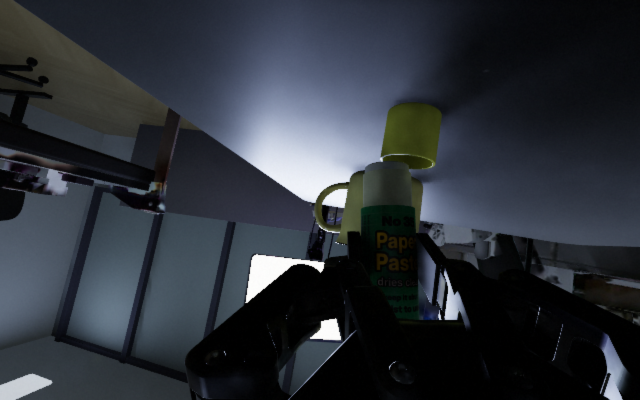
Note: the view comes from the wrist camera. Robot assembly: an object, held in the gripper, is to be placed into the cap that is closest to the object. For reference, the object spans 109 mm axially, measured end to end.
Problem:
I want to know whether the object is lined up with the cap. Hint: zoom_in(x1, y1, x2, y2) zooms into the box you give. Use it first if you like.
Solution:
zoom_in(260, 130, 480, 350)
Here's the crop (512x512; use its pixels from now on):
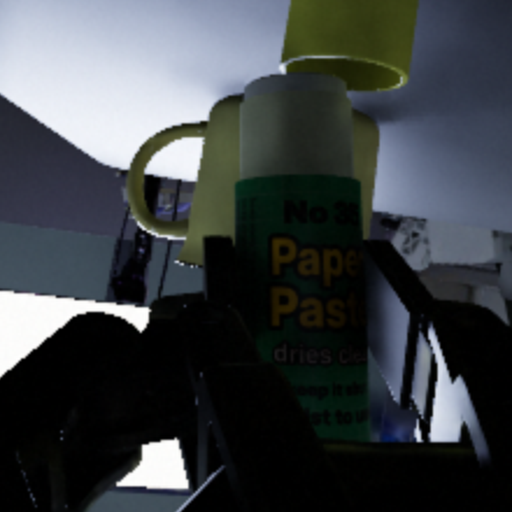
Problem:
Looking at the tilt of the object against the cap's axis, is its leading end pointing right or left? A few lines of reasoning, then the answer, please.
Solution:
Leading end at (294, 86)
50 mm back along its center line: (298, 290)
If it were straight, that would be at (263, 286)
The difference has a component of 35.9 px right
At about 4.31 px/mm, that's 35.9 / 4.31 = 8.3 mm
Its tail end leans asin(8.3 / 50) = 10° that way, so its leading end points left
Answer: left
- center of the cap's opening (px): (342, 75)
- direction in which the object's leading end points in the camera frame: [0.02, -0.98, 0.18]
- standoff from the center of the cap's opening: 4.0 mm
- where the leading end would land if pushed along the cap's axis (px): (296, 70)
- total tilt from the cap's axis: 10 degrees
